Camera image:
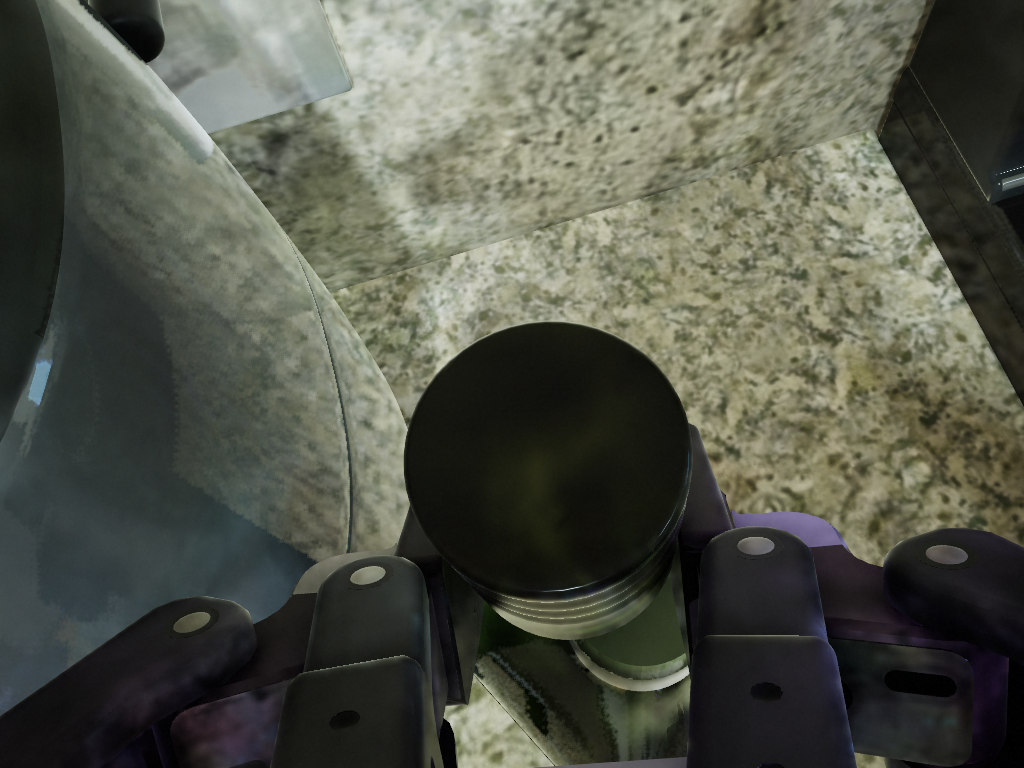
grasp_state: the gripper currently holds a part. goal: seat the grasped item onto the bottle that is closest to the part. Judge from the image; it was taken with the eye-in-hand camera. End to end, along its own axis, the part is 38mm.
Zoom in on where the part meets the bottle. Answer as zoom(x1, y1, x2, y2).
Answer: zoom(300, 250, 750, 700)
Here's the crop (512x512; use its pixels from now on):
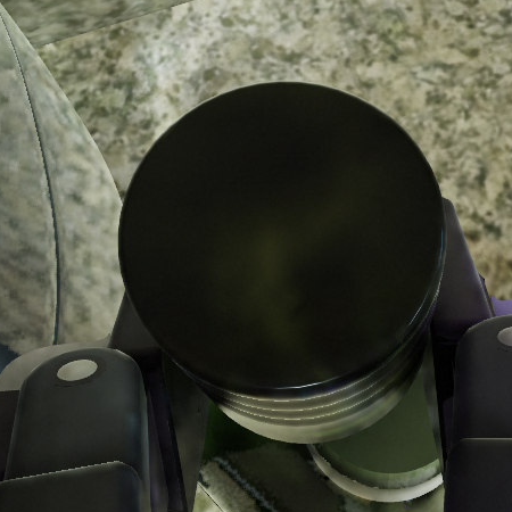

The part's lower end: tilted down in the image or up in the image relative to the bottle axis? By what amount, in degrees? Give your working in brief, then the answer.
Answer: Lower end at (304, 317)
30 mm back along its center line: (285, 250)
If it were straight, that would be at (288, 244)
The difference has a component of 6.7 px down in the image
At about 9.71 px/mm, that's 6.7 / 9.71 = 0.7 mm
Its tail end leans asin(0.7 / 30) = 1° that way, so its lower end points up in the image
Answer: 1 degree up
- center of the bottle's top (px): (387, 388)
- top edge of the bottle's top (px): (383, 307)
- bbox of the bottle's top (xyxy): [304, 307, 470, 474]
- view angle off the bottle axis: 10 degrees
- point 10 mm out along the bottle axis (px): (388, 376)
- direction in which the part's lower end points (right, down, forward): [0.12, 0.36, 0.93]

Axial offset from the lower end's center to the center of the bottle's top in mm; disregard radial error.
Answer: Unclear from nearly end-on: roughly 44 to 63 mm. A side view would help.
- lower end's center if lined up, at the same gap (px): (393, 315)
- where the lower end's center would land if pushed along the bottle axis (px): (321, 389)
